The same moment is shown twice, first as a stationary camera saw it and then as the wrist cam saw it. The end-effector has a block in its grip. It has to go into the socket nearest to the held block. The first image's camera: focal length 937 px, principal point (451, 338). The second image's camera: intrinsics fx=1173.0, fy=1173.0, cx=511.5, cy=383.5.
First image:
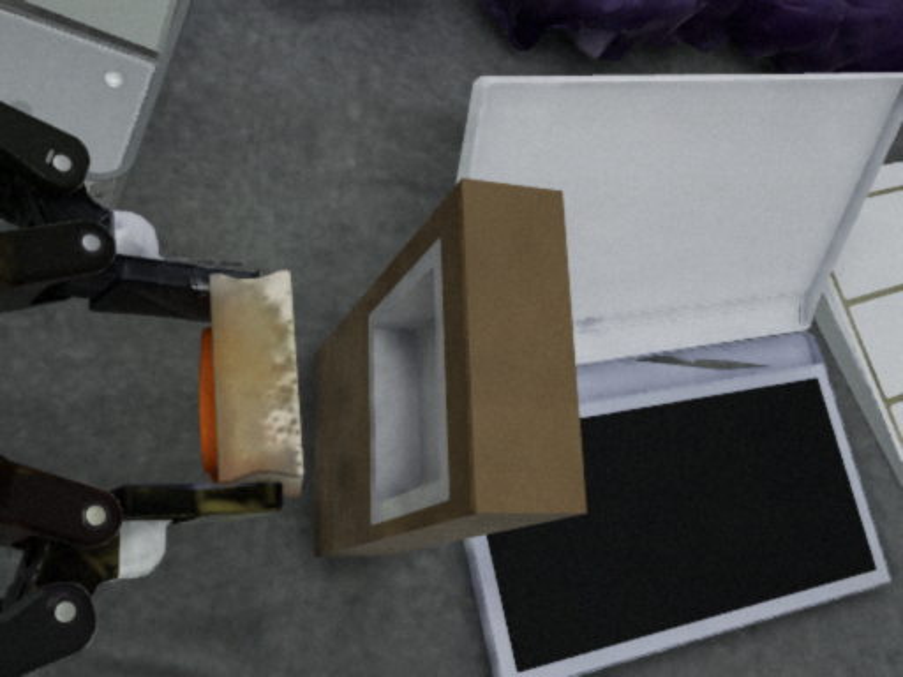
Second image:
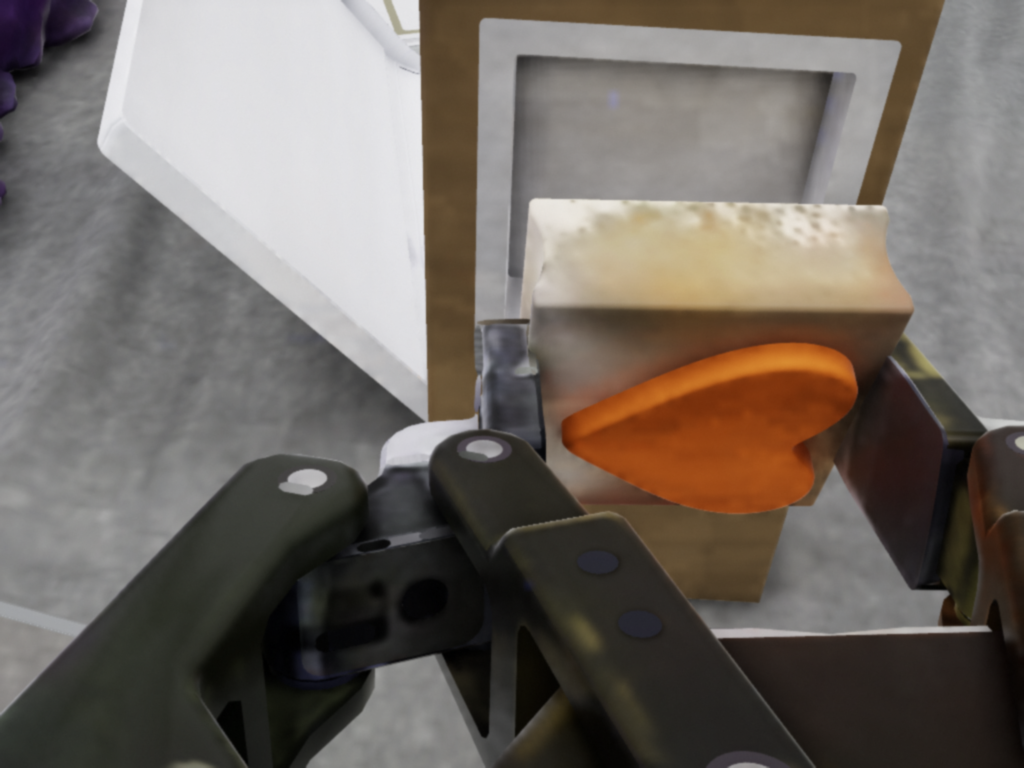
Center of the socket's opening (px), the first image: (402, 393)
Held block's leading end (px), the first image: (295, 391)
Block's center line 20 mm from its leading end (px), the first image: (214, 397)
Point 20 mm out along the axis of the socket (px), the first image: (328, 390)
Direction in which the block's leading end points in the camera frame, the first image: [0.98, -0.06, 0.19]
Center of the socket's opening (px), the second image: (663, 210)
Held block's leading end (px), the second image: (679, 317)
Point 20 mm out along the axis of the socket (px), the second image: (669, 285)
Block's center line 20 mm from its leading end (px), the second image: (693, 429)
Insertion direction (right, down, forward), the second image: [0.05, -0.69, 0.72]
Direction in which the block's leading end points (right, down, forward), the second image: [-0.02, -0.82, 0.58]
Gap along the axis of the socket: 28.5 mm
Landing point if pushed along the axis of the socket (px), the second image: (670, 205)
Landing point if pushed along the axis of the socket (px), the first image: (403, 396)

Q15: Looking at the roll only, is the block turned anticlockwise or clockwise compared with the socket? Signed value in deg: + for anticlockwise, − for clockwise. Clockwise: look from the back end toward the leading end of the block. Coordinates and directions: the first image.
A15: -1

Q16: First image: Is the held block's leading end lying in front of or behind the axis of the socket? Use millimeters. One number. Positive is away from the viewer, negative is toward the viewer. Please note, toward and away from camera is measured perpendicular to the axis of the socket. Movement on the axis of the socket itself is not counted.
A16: -1.1

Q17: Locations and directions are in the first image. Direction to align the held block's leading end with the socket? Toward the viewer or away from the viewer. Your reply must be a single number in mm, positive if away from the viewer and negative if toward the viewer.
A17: 1.1

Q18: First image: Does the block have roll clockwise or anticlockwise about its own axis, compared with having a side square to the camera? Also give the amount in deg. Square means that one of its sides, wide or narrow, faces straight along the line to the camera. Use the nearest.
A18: Anticlockwise, 11°

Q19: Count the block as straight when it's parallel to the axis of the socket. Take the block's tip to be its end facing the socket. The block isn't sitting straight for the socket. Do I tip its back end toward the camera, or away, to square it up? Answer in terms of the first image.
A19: Toward

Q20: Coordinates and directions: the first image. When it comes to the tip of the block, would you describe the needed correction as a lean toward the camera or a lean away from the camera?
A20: Away

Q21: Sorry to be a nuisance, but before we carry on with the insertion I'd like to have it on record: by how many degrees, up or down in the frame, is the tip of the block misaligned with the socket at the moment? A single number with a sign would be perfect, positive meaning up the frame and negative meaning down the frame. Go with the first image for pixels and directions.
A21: +6°

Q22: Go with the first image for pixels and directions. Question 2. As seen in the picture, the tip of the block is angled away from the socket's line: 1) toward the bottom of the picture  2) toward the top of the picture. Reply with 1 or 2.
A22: 2
